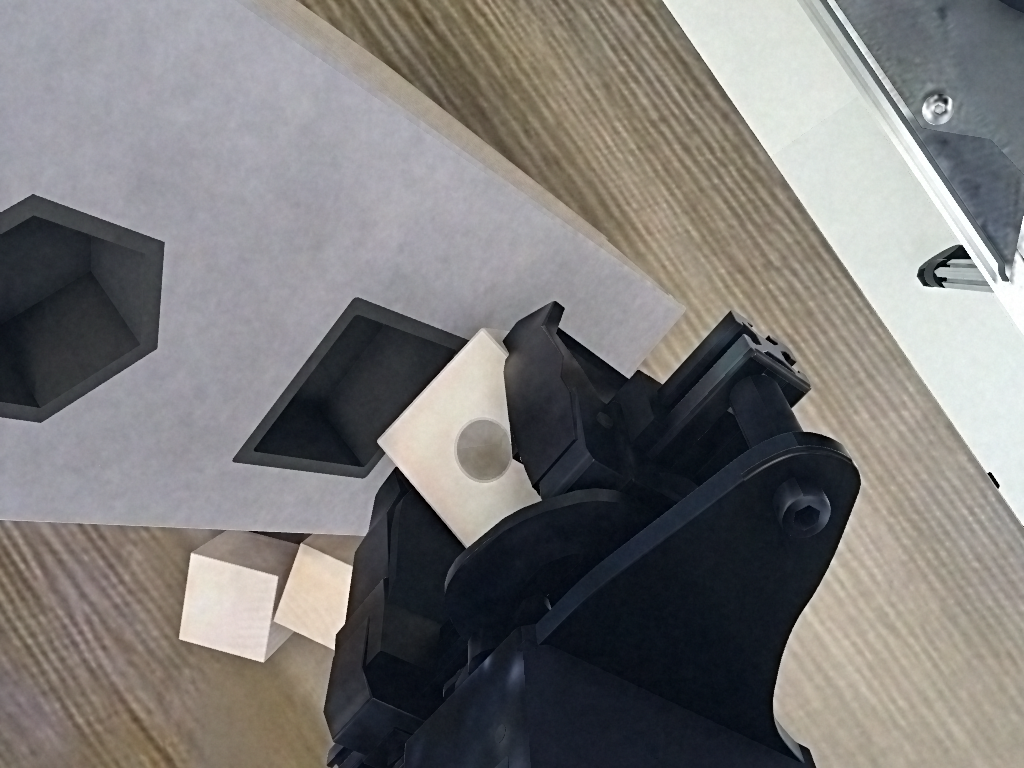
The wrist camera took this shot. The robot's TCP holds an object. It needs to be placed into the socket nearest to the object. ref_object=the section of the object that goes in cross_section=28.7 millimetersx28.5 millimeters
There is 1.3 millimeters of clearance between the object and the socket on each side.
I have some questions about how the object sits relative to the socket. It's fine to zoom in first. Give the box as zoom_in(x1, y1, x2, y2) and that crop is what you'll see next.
zoom_in(190, 80, 690, 580)
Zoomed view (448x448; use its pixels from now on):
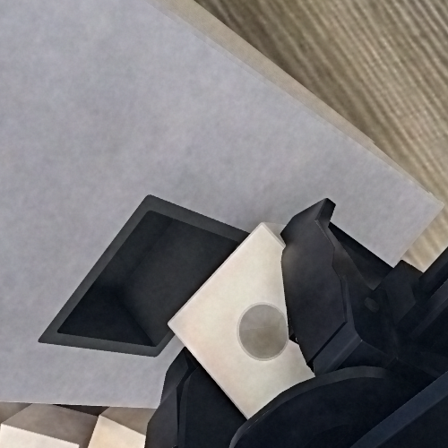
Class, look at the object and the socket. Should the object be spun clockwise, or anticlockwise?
clockwise
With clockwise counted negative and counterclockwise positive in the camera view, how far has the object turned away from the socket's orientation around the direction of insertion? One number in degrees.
+3°
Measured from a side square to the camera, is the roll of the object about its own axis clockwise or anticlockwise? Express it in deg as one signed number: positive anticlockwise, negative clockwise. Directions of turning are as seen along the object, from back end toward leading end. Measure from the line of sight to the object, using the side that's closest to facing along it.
20
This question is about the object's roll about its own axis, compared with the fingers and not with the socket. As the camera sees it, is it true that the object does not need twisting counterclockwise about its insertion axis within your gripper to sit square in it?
No
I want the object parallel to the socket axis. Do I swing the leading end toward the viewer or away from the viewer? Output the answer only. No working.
Away
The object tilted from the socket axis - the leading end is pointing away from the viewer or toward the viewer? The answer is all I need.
Toward
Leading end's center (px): (245, 272)
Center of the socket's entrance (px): (152, 284)
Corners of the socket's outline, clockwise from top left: (148, 209), (239, 242), (156, 347), (55, 332)
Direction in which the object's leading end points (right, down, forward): [-0.64, -0.71, 0.29]
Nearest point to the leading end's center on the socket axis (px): (183, 322)
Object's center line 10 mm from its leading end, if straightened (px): (274, 304)
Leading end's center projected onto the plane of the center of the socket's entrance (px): (213, 237)
